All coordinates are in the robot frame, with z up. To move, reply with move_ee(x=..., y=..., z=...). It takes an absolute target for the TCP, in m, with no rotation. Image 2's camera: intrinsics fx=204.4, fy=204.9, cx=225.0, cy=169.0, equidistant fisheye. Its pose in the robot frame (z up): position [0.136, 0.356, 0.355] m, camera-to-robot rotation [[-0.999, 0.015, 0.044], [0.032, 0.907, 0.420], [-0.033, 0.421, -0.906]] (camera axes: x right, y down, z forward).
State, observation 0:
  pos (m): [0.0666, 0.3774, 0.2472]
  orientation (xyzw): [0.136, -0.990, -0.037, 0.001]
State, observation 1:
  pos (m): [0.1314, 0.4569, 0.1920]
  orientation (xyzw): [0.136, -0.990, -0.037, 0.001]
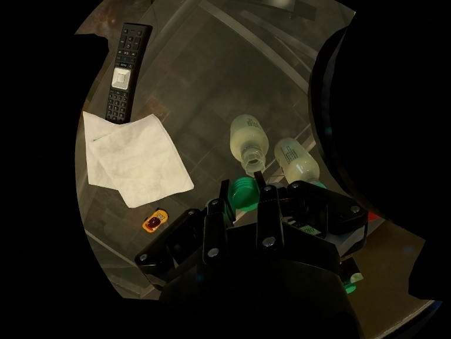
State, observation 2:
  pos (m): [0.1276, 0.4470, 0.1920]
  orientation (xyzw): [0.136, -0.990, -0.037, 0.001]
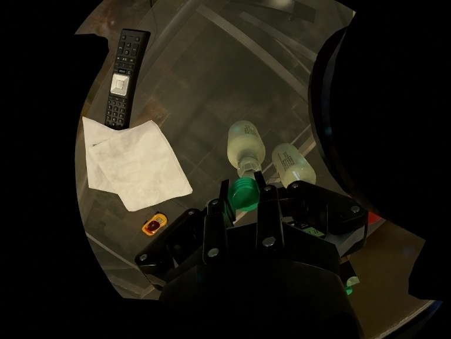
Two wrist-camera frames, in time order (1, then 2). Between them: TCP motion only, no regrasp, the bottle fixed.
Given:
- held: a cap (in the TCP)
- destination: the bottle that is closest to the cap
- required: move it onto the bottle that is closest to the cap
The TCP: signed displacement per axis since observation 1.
[-0.0038, -0.0099, 0.0000]
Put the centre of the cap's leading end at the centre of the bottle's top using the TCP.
move_ee(x=0.1217, y=0.4423, z=0.1776)
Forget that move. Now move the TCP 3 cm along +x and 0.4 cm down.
move_ee(x=0.1576, y=0.4470, z=0.1880)
